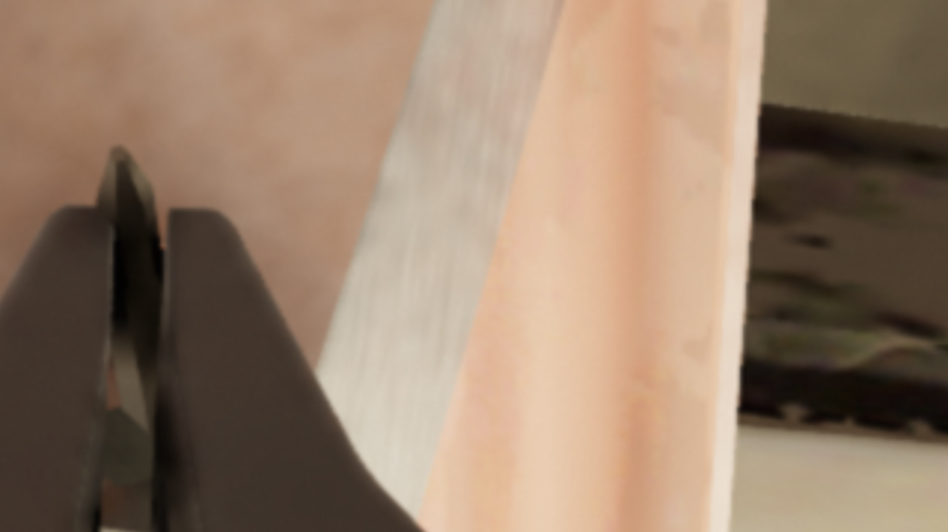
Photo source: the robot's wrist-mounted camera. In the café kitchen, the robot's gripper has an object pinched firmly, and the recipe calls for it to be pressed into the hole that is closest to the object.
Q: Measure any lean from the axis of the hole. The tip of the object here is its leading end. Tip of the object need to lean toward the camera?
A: Yes
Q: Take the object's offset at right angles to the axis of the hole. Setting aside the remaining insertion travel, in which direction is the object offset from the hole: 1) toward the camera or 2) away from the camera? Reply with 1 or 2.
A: 2
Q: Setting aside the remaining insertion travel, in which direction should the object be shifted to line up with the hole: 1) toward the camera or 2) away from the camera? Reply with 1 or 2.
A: 1
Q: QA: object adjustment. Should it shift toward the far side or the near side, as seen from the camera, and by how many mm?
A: Near side, 1.7 mm
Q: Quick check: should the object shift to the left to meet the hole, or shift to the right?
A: It should shift to the left.
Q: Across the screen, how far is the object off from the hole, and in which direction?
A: 1.9 mm to the right
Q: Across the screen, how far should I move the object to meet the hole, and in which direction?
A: 1.9 mm to the left
